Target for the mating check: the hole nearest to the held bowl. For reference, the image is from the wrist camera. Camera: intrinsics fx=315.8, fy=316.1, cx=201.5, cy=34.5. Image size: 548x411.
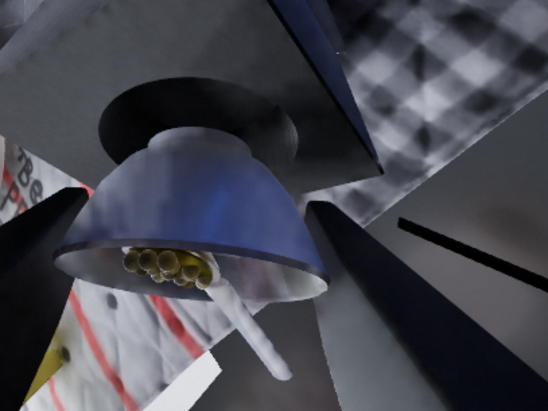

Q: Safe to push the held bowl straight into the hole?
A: Not yet. Tilt the held bowl's back end 6° nearer to the camera, pivoting on its leading end. Shift the held bowl 0.6 mm to the left and 2.4 mm further from the camera. Then push it straight in.

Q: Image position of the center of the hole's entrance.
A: (196, 146)

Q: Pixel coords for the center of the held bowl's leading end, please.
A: (199, 153)

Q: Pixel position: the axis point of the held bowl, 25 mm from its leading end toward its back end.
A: (185, 323)

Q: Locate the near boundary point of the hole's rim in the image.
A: (202, 77)

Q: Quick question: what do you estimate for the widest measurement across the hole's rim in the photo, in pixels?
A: 200 px

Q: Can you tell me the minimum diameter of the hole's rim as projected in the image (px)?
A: 115 px

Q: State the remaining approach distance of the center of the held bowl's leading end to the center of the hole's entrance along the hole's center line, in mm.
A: 3.0 mm

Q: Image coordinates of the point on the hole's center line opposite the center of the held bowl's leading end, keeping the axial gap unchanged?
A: (195, 160)

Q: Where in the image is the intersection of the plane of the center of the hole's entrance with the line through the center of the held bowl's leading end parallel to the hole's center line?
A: (200, 140)

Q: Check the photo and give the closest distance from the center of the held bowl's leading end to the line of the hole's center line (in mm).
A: 2.5 mm

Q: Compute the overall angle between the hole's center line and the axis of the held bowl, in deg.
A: 6°
